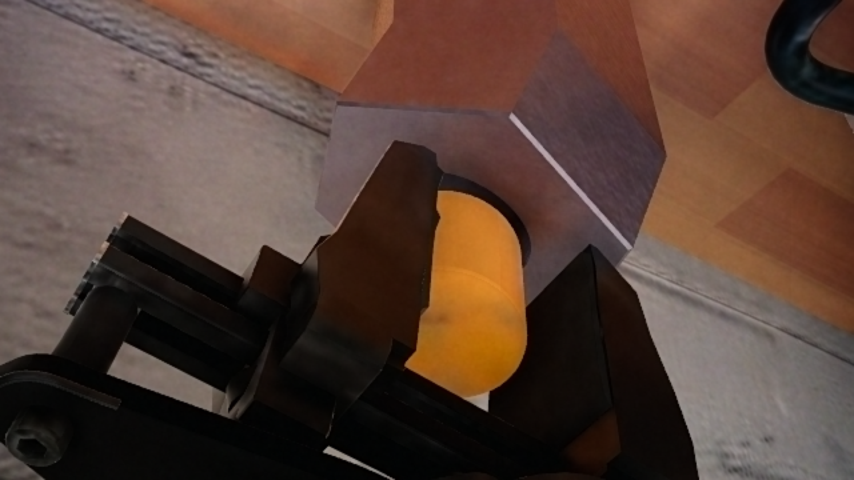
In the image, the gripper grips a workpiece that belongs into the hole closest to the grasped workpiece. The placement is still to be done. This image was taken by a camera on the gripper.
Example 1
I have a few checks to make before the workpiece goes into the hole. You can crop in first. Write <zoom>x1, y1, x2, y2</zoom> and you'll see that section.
<zoom>310, 100, 630, 420</zoom>
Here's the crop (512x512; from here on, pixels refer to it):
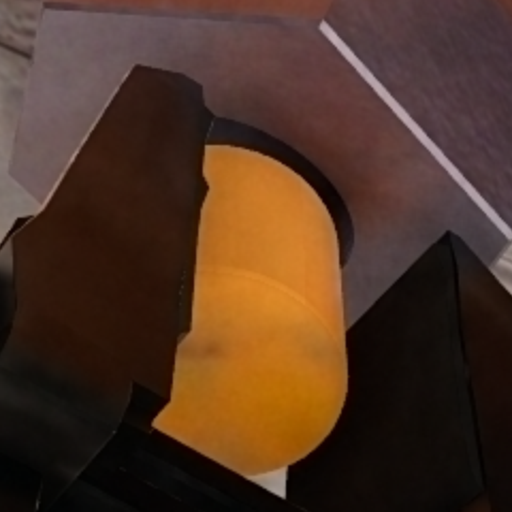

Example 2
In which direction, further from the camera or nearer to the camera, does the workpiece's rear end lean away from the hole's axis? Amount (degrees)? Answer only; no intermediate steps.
24° nearer

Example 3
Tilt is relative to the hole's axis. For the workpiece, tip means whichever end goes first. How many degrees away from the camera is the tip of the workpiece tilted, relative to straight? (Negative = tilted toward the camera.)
24°

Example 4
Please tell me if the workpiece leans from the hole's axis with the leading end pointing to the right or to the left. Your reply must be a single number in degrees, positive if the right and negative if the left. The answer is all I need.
-14
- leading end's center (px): [215, 244]
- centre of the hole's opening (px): [238, 204]
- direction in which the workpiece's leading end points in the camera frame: [0.04, -0.55, 0.84]
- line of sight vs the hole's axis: 54°
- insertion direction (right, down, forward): [0.40, -0.72, 0.57]
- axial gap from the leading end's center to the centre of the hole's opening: 6.1 mm
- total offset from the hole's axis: 0.4 mm
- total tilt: 27°
